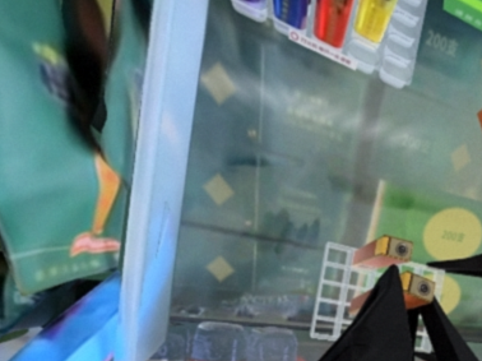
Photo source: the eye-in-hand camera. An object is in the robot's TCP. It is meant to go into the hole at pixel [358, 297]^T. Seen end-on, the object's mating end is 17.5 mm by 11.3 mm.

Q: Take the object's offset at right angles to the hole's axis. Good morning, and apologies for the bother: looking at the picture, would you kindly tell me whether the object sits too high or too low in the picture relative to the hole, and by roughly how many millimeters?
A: Too low, by 9.1 mm
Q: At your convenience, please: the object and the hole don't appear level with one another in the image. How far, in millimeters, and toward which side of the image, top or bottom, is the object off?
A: Toward the bottom, 9.1 mm
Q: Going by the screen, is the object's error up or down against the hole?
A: The error is down on the screen.
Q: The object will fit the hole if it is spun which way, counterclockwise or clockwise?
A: counterclockwise
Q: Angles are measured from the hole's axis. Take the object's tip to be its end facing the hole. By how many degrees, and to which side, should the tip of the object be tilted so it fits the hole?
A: 7° to the right
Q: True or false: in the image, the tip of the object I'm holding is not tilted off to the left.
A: False
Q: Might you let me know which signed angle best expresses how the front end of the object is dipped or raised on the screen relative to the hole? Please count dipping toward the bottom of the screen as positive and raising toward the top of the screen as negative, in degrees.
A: +11°
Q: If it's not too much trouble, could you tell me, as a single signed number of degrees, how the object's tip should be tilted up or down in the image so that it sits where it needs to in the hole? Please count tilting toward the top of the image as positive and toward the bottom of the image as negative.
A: +11°
